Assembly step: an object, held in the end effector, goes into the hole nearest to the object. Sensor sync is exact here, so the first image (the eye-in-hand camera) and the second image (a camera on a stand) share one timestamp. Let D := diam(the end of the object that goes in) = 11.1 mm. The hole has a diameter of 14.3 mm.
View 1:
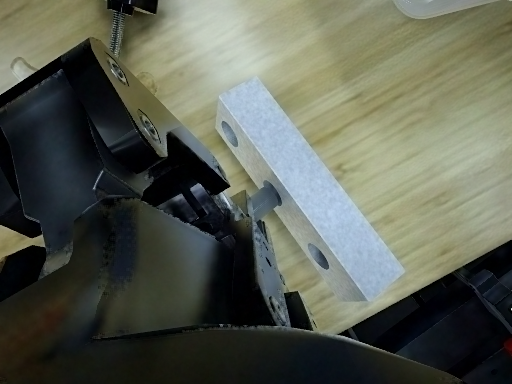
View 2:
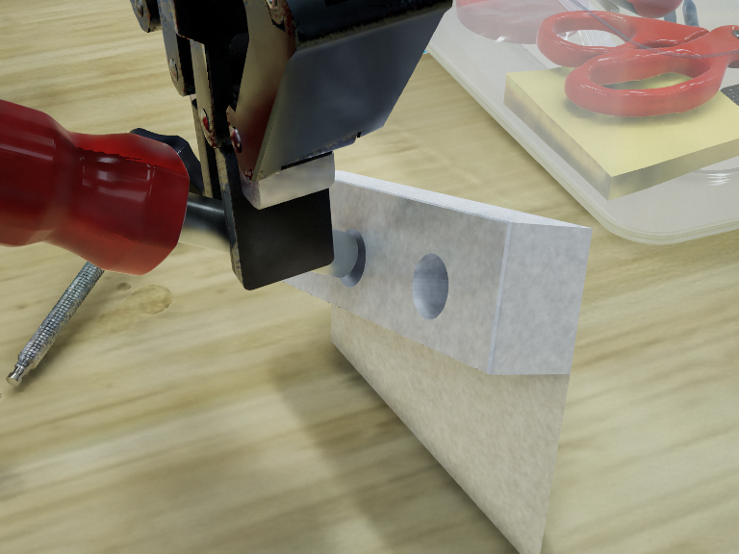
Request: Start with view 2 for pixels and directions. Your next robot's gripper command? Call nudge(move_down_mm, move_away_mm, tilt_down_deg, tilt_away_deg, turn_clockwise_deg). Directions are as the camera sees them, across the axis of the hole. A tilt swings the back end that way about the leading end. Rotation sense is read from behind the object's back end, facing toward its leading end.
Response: nudge(0.4, 0.7, 8, 8, 0)
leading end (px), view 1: (269, 196)
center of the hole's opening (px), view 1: (272, 193)
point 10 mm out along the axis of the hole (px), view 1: (255, 204)
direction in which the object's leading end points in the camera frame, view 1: [0.70, -0.55, 0.46]
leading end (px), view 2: (344, 255)
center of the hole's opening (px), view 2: (350, 257)
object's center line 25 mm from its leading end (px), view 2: (258, 235)
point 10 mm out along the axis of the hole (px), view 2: (314, 256)
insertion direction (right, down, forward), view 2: [0.86, 0.04, 0.50]
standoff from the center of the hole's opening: 2.1 mm
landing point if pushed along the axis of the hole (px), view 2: (352, 256)
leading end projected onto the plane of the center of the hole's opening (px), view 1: (273, 194)
